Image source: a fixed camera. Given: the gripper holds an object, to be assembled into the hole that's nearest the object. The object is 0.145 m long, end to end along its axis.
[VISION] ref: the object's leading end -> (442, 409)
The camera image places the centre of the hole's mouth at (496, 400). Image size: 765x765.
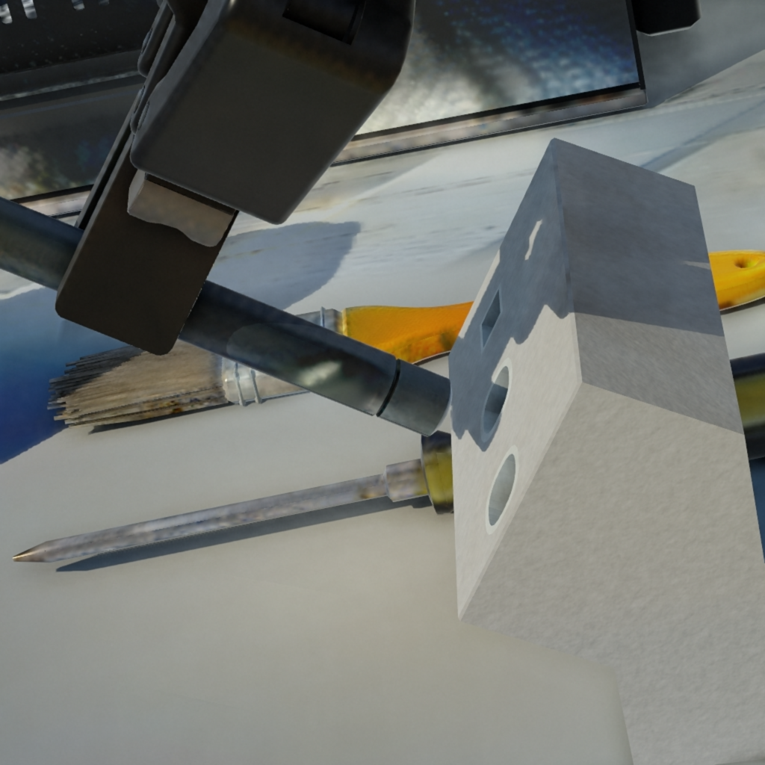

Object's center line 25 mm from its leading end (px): (319, 360)
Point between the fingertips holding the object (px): (117, 304)
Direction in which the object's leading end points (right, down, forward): [0.90, 0.36, 0.23]
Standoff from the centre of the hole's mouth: 11 mm
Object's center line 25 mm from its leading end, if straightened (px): (315, 368)
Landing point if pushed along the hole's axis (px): (498, 427)
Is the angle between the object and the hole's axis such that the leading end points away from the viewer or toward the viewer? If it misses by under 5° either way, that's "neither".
neither
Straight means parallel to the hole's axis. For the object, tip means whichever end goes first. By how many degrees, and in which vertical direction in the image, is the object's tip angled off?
4° down
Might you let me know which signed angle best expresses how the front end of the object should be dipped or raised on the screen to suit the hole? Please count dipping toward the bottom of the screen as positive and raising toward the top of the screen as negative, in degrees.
-4°
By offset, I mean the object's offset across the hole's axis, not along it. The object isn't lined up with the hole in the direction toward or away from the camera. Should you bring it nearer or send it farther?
Farther
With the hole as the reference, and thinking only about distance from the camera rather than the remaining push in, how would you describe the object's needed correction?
Further from the camera
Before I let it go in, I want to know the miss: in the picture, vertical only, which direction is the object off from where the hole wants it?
Down
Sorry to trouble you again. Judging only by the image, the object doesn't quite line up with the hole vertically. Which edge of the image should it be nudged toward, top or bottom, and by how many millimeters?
Top, 5 mm
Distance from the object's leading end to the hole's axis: 10 mm
